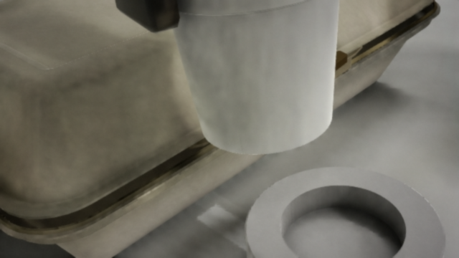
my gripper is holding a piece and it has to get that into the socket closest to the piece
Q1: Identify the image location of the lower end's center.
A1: (266, 120)

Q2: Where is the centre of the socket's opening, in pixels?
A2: (341, 224)

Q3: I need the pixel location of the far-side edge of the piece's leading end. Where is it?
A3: (269, 92)

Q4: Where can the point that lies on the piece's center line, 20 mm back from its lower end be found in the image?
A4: (258, 54)

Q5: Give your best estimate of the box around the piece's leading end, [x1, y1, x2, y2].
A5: [202, 91, 332, 155]

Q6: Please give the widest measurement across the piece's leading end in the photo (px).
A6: 131

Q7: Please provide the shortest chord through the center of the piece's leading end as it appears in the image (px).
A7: 62

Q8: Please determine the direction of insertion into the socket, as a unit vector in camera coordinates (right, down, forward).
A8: [0.09, 0.84, 0.54]

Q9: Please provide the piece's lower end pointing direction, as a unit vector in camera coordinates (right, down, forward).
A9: [0.13, 0.87, 0.47]

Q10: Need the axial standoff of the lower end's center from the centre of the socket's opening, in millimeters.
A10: 41.7

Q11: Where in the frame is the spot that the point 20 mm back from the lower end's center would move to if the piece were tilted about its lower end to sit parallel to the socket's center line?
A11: (262, 56)

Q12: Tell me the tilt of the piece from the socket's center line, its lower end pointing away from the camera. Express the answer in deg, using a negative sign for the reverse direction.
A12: -4

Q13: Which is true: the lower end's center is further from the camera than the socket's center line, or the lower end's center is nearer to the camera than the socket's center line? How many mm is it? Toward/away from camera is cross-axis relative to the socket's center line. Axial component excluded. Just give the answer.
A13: 2.6 mm nearer

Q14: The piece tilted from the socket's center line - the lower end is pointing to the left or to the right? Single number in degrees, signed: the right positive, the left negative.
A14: 3

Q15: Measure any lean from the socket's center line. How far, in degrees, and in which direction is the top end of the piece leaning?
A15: 3° to the left

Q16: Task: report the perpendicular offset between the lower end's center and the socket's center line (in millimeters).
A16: 22.0
